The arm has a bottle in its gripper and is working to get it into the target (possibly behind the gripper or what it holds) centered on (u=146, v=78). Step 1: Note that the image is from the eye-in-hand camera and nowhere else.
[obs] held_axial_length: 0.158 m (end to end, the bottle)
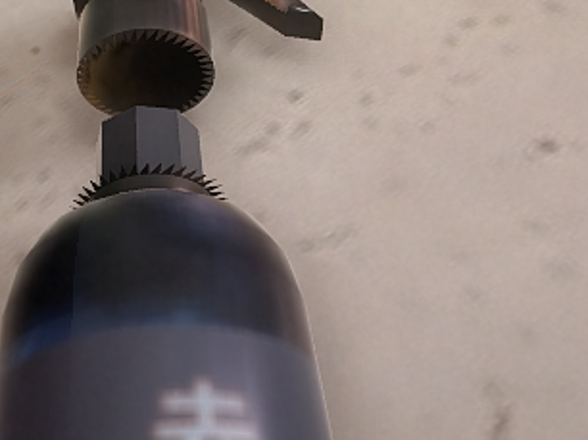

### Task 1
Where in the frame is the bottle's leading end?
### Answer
(147, 138)

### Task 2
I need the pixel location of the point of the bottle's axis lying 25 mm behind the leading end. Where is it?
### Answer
(151, 254)

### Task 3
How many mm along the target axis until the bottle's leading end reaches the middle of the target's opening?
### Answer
14 mm

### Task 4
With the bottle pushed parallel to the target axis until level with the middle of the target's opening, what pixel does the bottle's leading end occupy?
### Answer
(145, 83)
